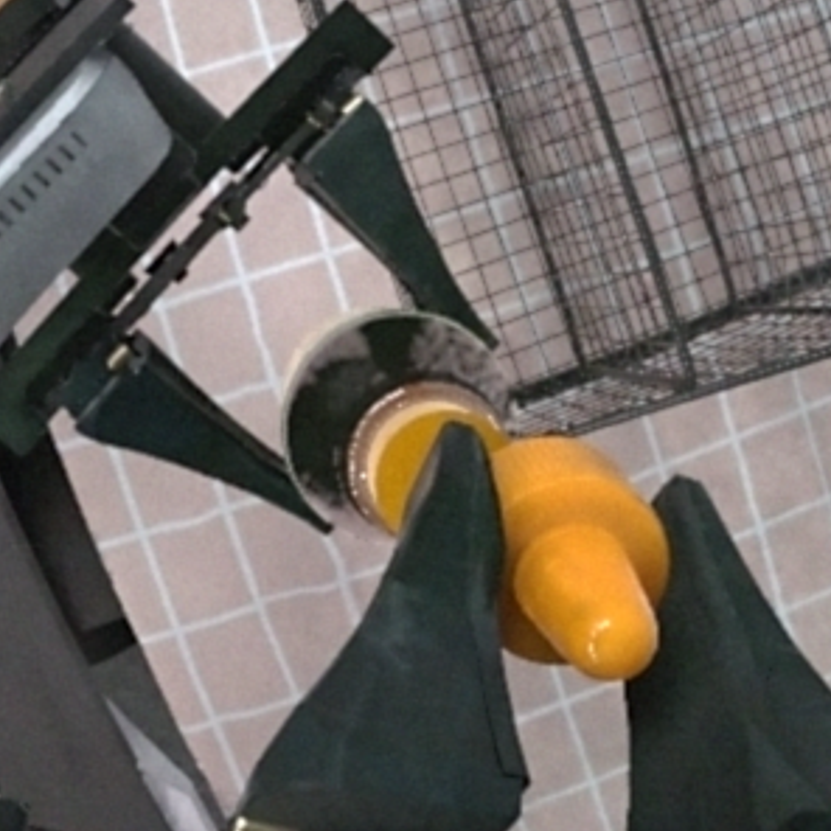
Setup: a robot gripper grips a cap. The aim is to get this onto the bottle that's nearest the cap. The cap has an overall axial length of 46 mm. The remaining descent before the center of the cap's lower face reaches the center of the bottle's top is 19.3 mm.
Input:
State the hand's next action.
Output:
Swing the cap's tail end 2.6° to the right and 7.0° toward the top of the picture, pivoting on its leading end. Shift the cap 12 mm to the left and 5 mm toward the top of the picture. Then slide it straight on.
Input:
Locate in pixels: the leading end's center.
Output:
[543, 531]
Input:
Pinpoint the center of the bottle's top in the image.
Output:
[447, 482]
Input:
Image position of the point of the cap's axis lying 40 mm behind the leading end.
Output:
[606, 634]
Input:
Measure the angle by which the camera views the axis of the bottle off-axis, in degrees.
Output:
13.2°
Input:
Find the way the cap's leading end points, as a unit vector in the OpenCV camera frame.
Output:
[-0.14, -0.04, 0.99]
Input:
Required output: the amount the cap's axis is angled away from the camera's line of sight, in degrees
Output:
22.4°
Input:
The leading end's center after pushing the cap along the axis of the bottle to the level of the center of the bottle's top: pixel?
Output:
[517, 509]
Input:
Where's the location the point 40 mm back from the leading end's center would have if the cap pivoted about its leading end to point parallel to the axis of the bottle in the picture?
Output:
[621, 596]
